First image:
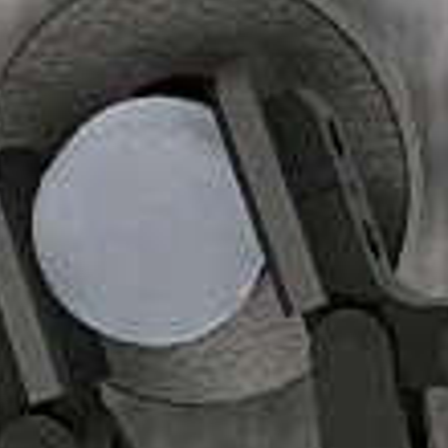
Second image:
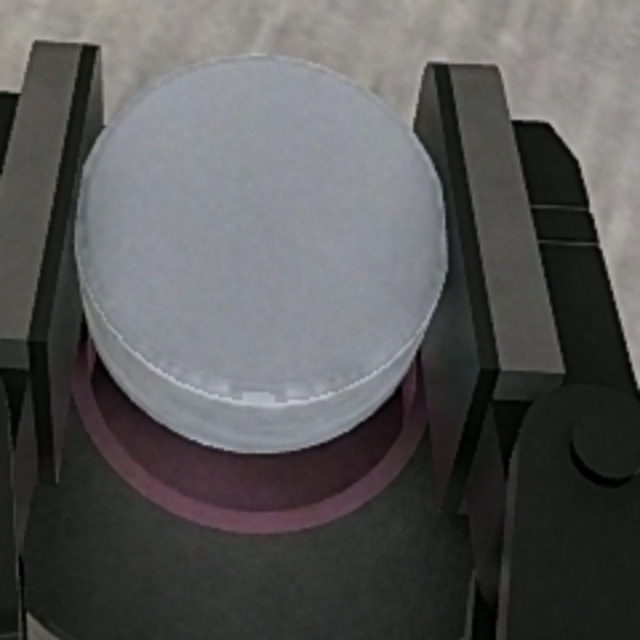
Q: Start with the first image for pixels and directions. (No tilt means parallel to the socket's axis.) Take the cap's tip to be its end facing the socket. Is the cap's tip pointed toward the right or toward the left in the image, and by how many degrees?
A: Toward the left, 3.4°
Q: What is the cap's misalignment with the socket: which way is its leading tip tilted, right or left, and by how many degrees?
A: Left, 3.4 degrees
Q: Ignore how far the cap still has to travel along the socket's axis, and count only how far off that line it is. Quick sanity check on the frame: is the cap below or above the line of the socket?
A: Below
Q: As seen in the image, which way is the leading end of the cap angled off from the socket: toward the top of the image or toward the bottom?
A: top
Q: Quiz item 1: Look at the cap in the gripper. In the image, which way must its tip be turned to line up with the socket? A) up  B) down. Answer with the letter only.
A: B
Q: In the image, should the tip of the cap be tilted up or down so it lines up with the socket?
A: down
